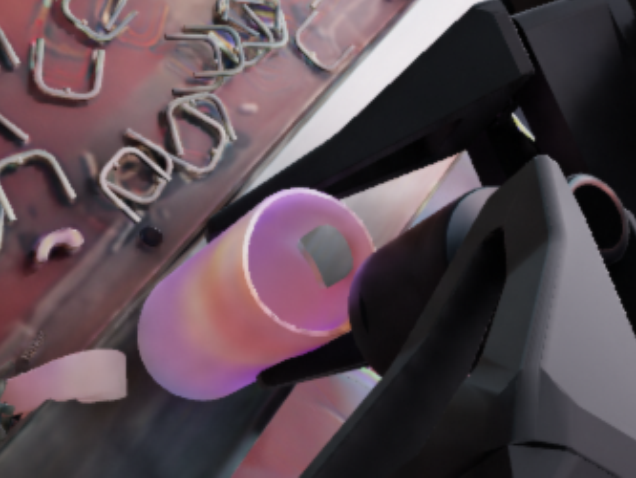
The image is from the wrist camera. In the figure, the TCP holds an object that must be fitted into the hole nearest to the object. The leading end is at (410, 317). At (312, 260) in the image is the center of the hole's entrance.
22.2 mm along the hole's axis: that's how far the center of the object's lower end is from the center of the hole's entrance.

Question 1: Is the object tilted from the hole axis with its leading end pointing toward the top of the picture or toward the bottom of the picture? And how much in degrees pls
down, 1 deg
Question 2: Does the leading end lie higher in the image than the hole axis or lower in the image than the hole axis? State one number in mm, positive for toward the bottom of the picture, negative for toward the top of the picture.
19
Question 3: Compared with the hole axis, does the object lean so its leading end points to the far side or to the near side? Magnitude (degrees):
near side, 2 deg
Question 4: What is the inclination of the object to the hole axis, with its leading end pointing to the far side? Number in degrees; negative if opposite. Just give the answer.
-2
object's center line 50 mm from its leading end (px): (585, 222)
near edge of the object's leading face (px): (356, 351)
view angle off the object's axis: 37 deg
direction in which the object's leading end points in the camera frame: [-0.58, 0.47, 0.67]
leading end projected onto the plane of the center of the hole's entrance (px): (352, 346)
